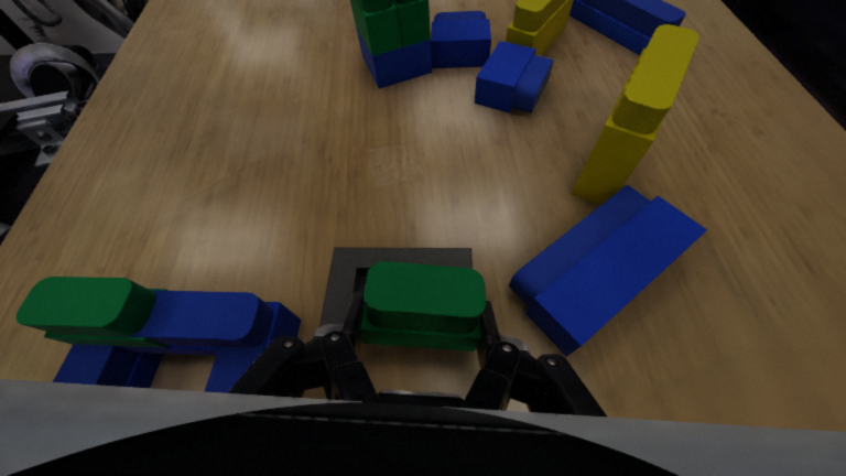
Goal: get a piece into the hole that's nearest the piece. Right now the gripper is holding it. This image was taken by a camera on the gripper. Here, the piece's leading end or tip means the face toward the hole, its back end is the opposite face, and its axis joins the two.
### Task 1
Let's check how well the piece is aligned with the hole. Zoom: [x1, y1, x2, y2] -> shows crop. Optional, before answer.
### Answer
[320, 200, 560, 440]
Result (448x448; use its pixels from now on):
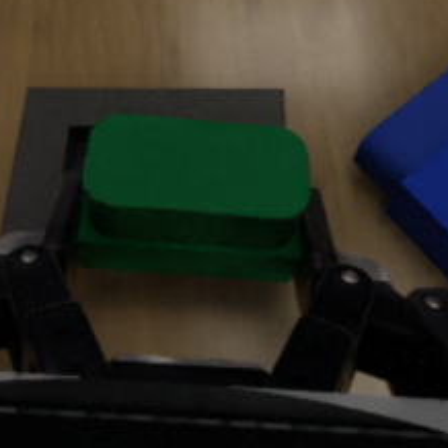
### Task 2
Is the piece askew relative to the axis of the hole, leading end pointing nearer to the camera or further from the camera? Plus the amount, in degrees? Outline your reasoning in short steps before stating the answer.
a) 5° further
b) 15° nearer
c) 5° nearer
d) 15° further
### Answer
Leading end at (188, 226)
30 mm back along its center line: (195, 180)
If it were straight, that would be at (180, 194)
The difference has a component of 9.7 px further from the camera
At about 3.49 px/mm, that's 9.7 / 3.49 = 2.8 mm
Its back end leans asin(2.8 / 30) = 5° that way, so its leading end points nearer to the camera
Final answer: c
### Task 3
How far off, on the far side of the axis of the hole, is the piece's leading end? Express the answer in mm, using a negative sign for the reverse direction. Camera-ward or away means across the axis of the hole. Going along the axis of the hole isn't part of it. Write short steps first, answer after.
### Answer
Leading end at (188, 226), hole at (155, 170)
Gap along the axis ≈ 8.3 mm
Pushed straight in, it lands at (189, 234)
Its miss has a component of 70.5 px nearer to the camera
Scale that way ≈ 2.9 px/mm
Offset = 70.5 / 2.9 = 24.3 mm
Final answer: -24.3
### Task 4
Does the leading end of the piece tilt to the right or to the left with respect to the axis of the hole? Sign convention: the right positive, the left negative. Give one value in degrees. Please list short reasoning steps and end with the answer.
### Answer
Leading end at (188, 226)
30 mm back along its center line: (195, 180)
If it were straight, that would be at (180, 194)
The difference has a component of 18.3 px to the right
At about 3.65 px/mm, that's 18.3 / 3.65 = 5.0 mm
Its back end leans asin(5.0 / 30) = 10° that way, so its leading end points to the left
Final answer: -10
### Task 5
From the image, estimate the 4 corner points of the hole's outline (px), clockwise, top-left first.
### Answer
(69, 125), (250, 127), (250, 219), (55, 215)
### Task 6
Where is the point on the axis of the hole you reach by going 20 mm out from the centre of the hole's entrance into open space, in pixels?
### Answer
(148, 147)
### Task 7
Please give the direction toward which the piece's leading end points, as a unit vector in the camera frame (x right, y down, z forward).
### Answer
[-0.07, 0.61, 0.79]
